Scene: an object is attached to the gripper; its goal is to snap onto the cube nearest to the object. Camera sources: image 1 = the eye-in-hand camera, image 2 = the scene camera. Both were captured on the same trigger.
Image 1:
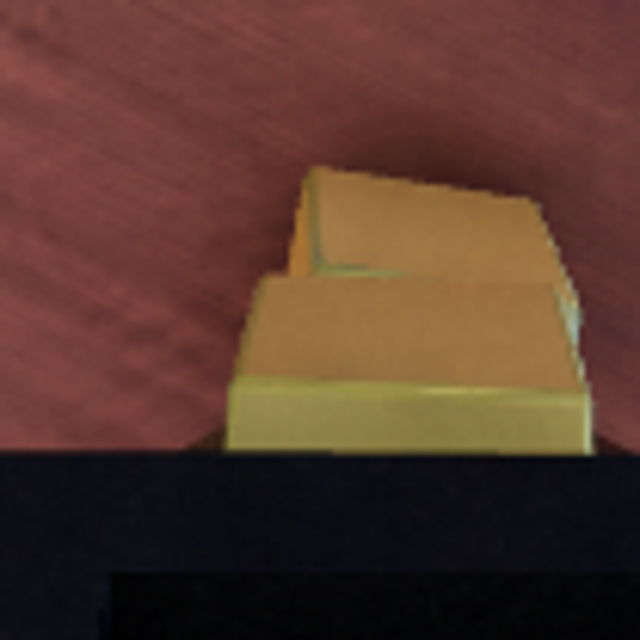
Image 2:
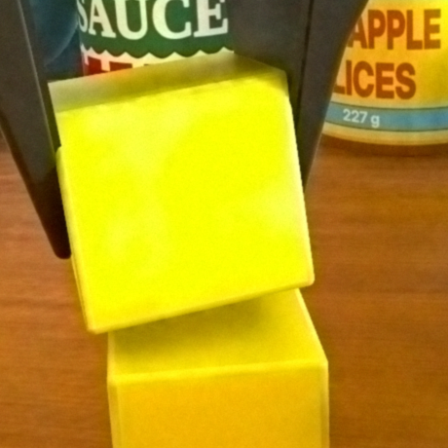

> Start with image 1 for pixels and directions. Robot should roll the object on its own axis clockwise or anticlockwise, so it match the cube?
clockwise
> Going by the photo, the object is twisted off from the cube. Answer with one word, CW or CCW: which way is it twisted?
CCW
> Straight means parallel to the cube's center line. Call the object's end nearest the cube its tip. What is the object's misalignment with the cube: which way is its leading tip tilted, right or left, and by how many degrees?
Right, 3 degrees
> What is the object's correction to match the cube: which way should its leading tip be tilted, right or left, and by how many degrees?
Left, 3 degrees
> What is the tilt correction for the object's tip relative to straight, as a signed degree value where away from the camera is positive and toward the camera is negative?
-7°
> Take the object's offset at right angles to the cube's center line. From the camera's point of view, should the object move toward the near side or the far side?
Toward the far side.
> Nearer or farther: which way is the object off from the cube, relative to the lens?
Nearer
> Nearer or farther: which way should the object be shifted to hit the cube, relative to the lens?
Farther
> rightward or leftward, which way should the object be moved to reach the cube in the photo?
rightward
